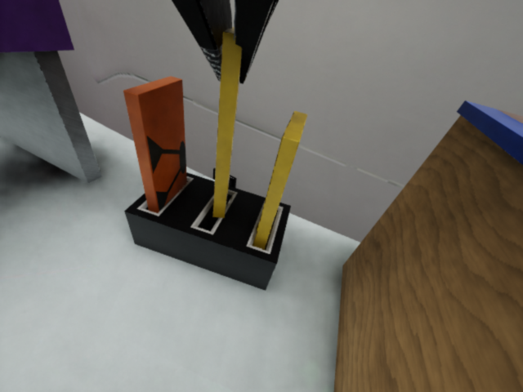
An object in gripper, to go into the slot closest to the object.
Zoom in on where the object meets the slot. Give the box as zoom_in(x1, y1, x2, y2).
zoom_in(10, 0, 310, 300)
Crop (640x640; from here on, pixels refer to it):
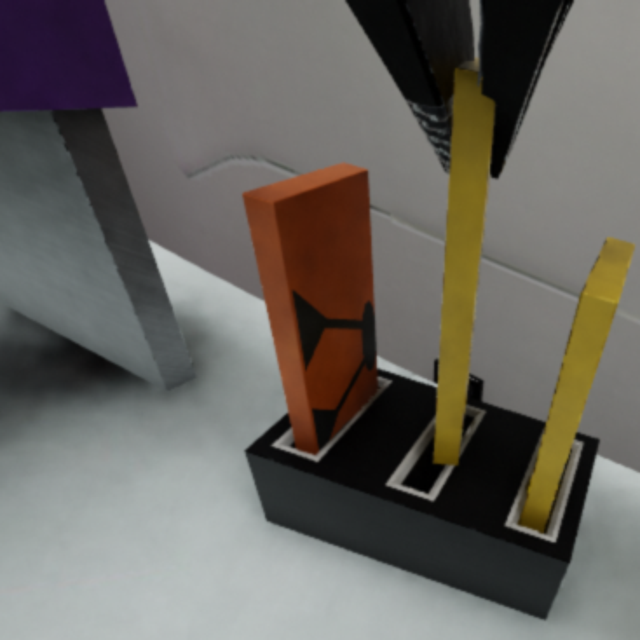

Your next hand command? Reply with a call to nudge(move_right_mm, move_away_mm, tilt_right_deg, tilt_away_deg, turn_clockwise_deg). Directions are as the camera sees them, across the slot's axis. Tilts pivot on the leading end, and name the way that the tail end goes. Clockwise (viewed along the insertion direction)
nudge(-2.7, -7.6, 0, -1, 17)

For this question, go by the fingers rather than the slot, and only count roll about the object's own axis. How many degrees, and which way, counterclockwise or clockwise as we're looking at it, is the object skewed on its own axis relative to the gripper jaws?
13.0 degrees counterclockwise

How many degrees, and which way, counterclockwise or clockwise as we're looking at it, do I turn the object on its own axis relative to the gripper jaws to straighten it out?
13.0 degrees clockwise
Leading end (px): [451, 426]
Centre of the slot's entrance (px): [441, 444]
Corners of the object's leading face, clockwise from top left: [446, 392], [467, 394], [457, 466], [433, 464]
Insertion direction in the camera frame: [-0.18, 0.75, 0.64]
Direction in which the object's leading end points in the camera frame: [-0.18, 0.76, 0.63]
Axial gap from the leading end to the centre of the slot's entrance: 1 mm
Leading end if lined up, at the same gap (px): [441, 442]
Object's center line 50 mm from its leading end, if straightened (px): [465, 276]
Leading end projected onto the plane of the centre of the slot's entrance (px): [451, 427]
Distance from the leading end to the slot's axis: 8 mm
